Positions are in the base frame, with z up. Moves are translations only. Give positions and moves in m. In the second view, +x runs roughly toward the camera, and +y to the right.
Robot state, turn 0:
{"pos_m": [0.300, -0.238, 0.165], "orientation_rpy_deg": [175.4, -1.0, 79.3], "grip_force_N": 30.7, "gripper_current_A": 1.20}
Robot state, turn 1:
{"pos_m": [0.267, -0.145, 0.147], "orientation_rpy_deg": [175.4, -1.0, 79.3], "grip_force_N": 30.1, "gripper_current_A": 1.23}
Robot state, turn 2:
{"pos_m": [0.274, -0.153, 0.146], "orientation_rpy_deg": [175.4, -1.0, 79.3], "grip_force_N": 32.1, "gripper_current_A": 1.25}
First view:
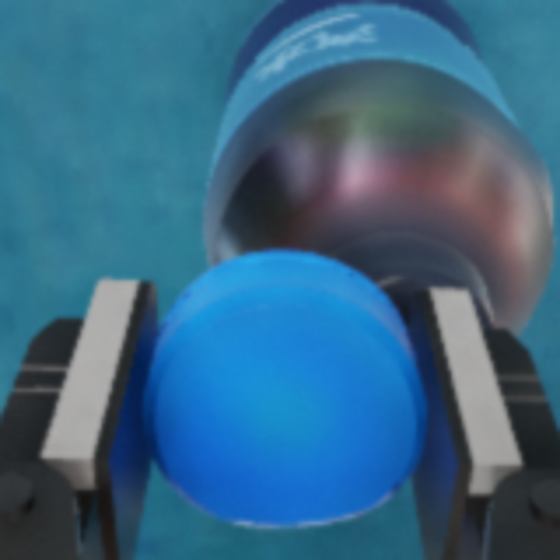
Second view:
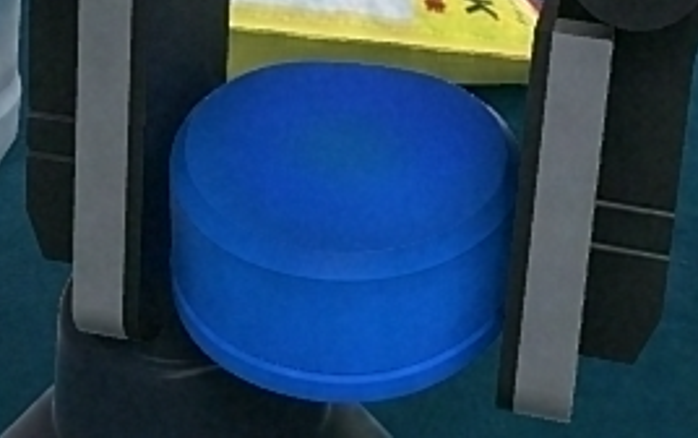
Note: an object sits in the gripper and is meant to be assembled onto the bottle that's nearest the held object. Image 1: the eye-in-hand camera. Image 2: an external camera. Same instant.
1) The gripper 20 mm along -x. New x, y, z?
[0.254, -0.153, 0.146]
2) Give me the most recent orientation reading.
[175.4, -1.0, 79.3]
